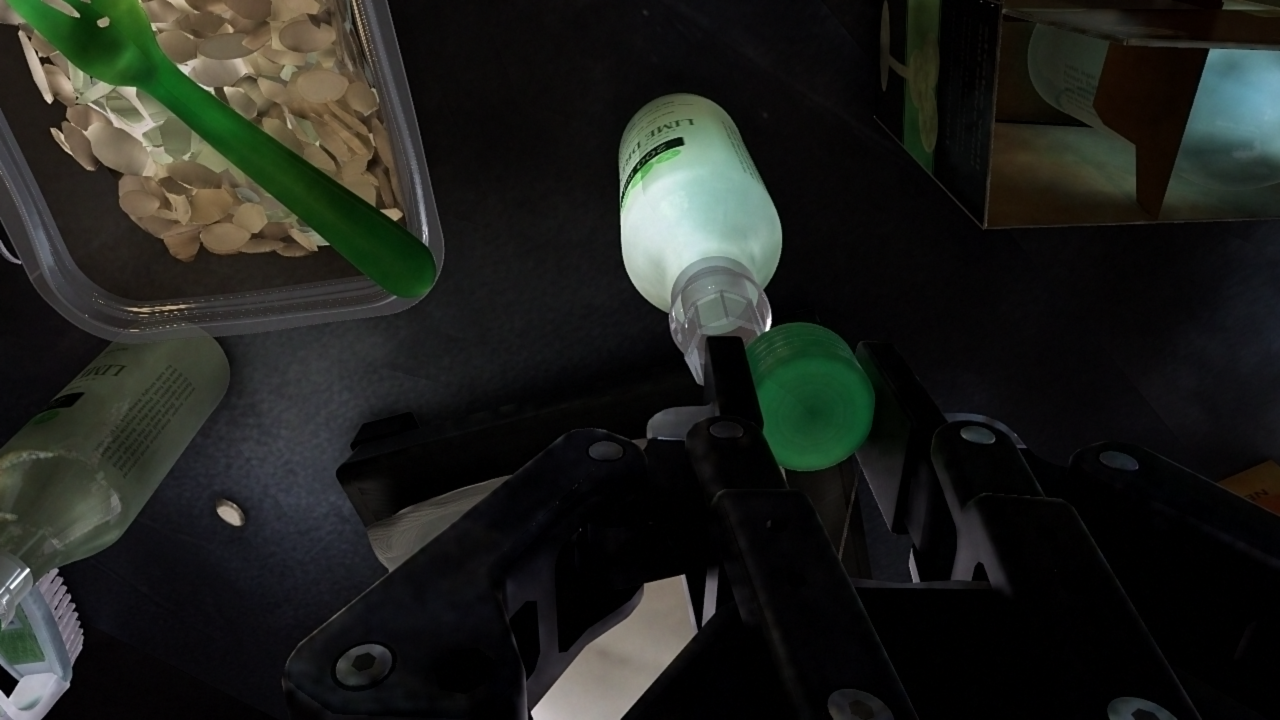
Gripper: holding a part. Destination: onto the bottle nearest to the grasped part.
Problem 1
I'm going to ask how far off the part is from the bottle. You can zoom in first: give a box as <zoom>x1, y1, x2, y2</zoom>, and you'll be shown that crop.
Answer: <zoom>670, 180, 940, 450</zoom>
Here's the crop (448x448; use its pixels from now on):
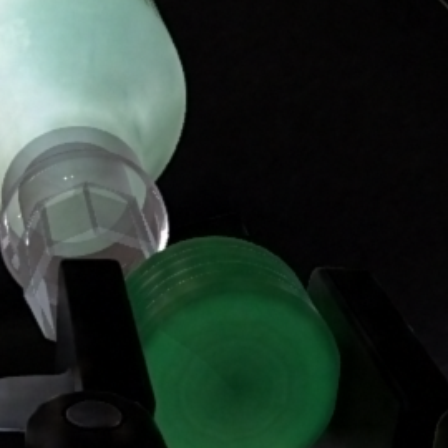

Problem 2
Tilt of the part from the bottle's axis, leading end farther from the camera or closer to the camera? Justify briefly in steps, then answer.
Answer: If it were straight, the part would be seen about 34° from end-on
It's seen about 24° from end-on
Its back end leans 34 - 24 = 10° closer to the camera, so its leading end points farther from the camera
So: Farther

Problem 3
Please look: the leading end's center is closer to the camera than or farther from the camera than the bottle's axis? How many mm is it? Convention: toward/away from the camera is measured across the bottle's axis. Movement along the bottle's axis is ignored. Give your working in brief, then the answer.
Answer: Leading end at (205, 329), bottle at (97, 291)
Gap along the axis ≈ 20.4 mm
Pushed straight on, it lands at (176, 250)
Its miss has a component of 16.9 px closer to the camera
Scale that way ≈ 6.24 px/mm
Offset = 16.9 / 6.24 = 2.7 mm
So: Closer, 2.7 mm

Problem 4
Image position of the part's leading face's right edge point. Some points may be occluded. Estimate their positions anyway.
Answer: (303, 299)

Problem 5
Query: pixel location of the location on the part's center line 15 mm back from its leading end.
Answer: (228, 378)

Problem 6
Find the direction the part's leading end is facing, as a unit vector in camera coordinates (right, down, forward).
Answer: [0.00, -0.35, 0.93]
